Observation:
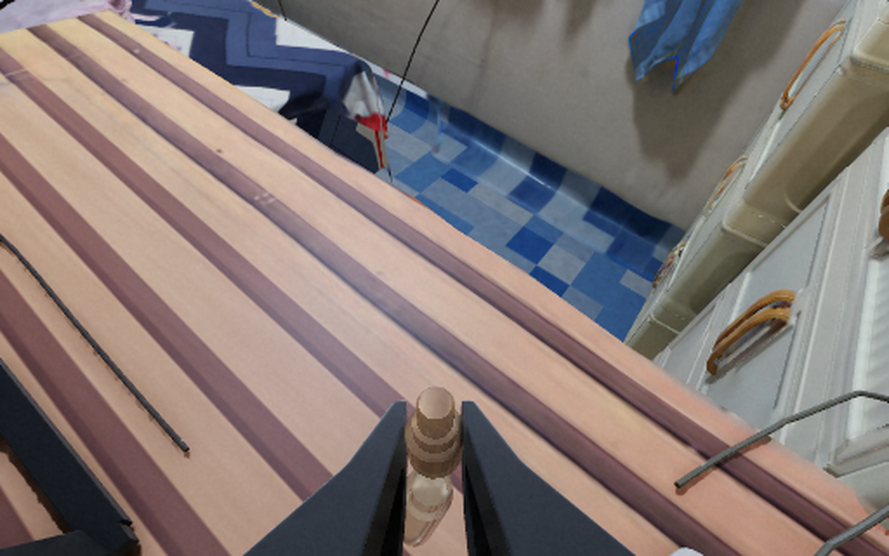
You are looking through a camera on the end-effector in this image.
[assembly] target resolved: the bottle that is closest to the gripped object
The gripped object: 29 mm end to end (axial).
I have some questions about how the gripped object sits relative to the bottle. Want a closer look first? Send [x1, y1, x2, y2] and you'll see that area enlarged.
[330, 360, 520, 550]
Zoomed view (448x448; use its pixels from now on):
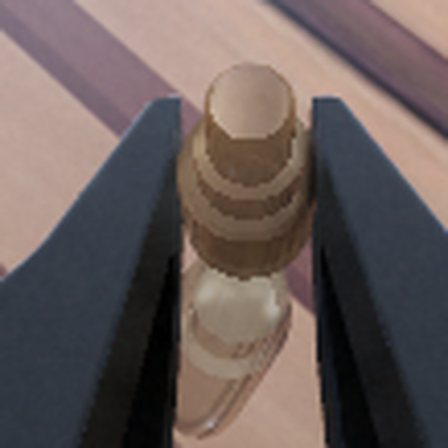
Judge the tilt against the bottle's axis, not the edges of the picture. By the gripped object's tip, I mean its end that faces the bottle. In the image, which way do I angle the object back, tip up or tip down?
Tip up
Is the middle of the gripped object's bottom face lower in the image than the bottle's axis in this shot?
no
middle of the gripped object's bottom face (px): [248, 210]
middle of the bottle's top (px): [240, 289]
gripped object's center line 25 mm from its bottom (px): [249, 119]
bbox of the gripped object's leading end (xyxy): [183, 147, 313, 279]
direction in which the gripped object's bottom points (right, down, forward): [-0.02, 0.62, 0.78]
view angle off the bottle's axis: 13°
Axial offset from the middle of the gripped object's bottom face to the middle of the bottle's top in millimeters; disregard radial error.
Can't tell exactly when looking along the axis: probably 2 to 16 mm. A look from the side would settle it.
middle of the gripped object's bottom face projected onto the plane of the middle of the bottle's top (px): [244, 225]
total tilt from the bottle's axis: 5°
